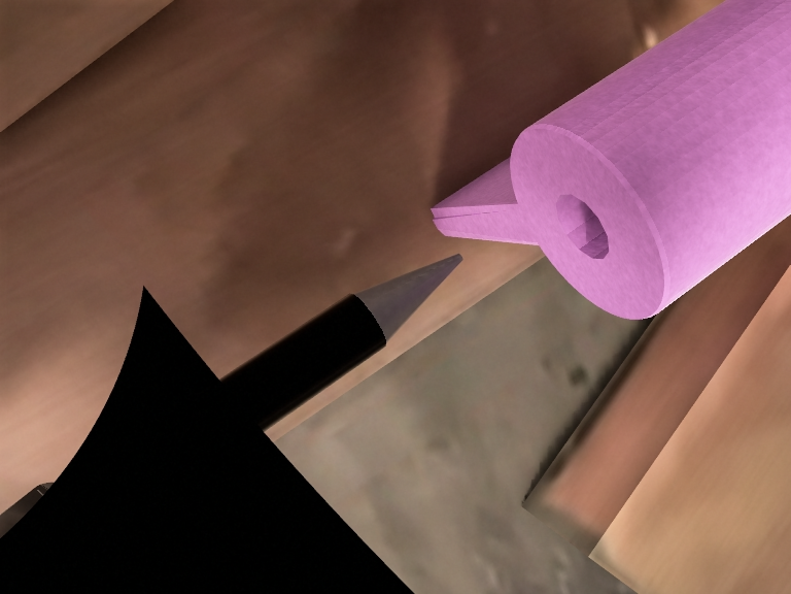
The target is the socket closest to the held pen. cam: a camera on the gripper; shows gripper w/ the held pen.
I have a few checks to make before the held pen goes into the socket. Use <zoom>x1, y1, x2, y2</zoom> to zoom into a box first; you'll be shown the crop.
<zoom>250, 70, 700, 520</zoom>
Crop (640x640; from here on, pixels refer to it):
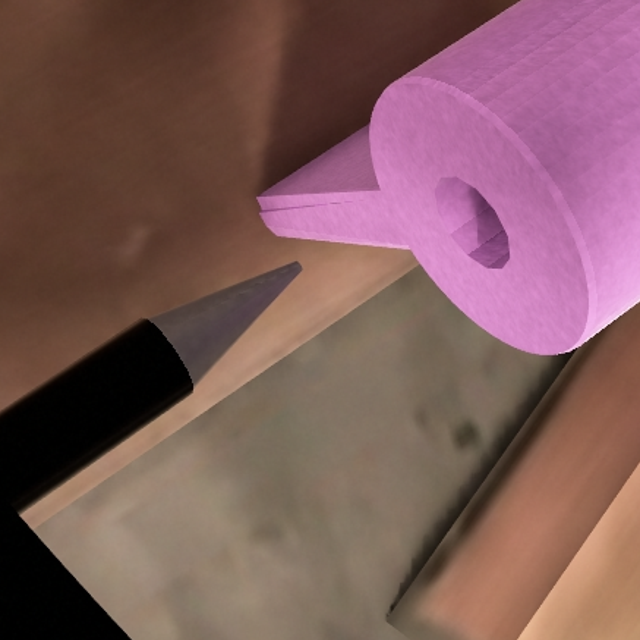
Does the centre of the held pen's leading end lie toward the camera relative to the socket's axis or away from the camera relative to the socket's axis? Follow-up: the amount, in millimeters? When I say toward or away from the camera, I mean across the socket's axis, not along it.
Away, 6.7 mm
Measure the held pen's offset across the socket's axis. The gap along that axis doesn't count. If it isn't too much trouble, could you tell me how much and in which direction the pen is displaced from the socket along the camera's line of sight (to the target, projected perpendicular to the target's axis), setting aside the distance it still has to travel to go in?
6.7 mm away from the camera
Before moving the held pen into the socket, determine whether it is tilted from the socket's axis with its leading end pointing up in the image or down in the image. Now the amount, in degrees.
0 degrees
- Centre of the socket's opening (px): (471, 223)
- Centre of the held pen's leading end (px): (298, 265)
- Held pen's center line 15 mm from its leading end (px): (157, 362)
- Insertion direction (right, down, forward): [0.80, -0.54, 0.26]
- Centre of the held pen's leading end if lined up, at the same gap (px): (358, 301)
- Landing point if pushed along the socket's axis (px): (407, 192)
